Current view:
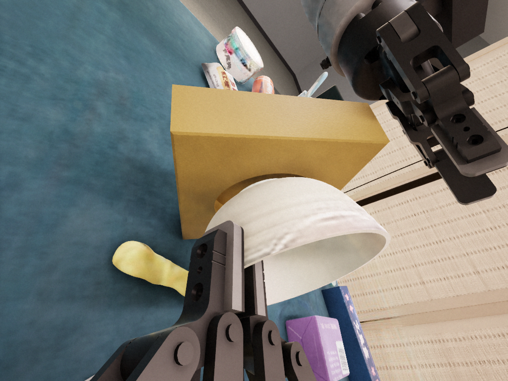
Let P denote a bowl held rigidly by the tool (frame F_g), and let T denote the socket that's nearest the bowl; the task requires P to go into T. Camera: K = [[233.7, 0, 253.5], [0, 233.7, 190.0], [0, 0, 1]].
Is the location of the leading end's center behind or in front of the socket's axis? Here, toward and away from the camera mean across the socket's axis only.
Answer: In front

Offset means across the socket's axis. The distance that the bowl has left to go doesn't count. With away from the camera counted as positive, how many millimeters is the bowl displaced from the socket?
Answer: -18 mm

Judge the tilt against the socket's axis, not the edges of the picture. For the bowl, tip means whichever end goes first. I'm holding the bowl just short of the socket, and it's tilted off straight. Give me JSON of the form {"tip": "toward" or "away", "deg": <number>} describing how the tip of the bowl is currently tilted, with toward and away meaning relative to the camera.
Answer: {"tip": "away", "deg": 5}

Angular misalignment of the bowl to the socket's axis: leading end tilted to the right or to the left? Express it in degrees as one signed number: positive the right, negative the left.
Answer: -8

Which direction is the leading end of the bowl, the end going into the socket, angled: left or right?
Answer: left
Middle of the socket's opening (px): (266, 202)
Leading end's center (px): (263, 200)
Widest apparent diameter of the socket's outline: 104 px
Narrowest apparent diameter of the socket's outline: 47 px
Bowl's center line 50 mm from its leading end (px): (287, 264)
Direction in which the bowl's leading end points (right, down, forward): [-0.28, -0.78, 0.57]
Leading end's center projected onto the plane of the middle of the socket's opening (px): (262, 193)
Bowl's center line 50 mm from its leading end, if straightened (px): (276, 269)
